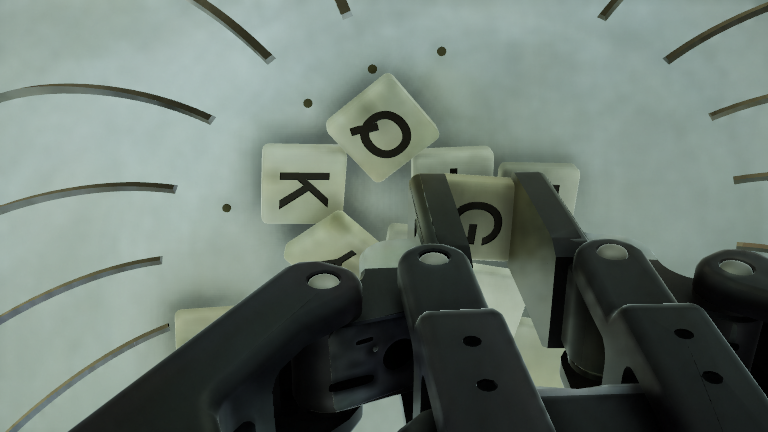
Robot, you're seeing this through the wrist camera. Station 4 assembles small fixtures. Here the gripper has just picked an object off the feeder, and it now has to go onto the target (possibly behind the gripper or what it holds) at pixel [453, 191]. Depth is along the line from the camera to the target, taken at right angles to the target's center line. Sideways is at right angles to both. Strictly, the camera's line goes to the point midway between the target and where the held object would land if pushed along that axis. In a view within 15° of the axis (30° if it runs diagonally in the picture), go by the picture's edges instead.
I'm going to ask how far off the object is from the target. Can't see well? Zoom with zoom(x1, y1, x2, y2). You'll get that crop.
zoom(390, 110, 580, 300)
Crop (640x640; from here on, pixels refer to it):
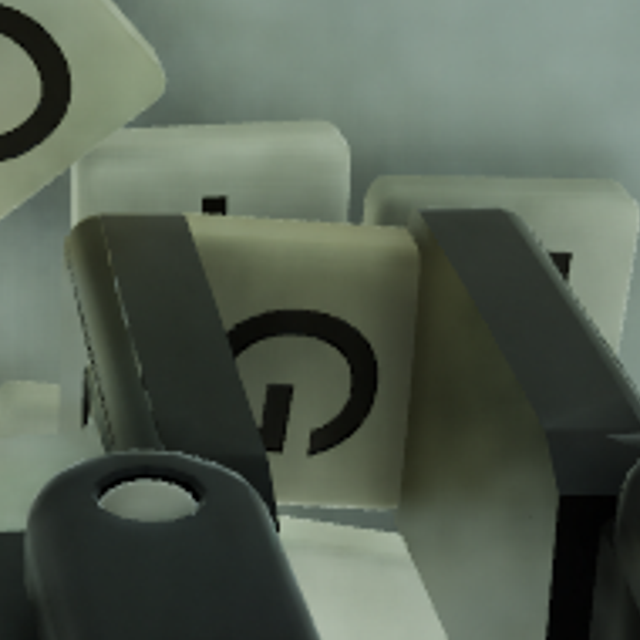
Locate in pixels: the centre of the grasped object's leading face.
(278, 349)
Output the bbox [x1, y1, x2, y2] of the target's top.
[76, 139, 356, 404]
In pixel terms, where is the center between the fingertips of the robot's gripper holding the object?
(280, 349)
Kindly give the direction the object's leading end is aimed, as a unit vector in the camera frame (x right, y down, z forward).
[-0.07, -0.44, 0.90]
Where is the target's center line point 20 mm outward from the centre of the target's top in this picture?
(266, 402)
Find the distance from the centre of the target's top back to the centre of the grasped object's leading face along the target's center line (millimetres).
10.5
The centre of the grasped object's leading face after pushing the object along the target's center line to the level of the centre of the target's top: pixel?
(250, 284)
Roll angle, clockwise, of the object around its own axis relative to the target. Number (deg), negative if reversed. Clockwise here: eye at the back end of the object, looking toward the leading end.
6.8
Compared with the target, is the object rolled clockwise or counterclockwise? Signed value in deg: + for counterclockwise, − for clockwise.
-6.8
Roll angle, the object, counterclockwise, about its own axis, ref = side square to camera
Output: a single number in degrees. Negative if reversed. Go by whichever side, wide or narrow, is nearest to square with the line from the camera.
-28.3
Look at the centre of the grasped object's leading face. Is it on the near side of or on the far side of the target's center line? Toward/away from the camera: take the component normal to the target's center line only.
far side
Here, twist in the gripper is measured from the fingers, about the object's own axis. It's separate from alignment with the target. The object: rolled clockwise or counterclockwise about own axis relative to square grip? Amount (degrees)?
5.3° clockwise
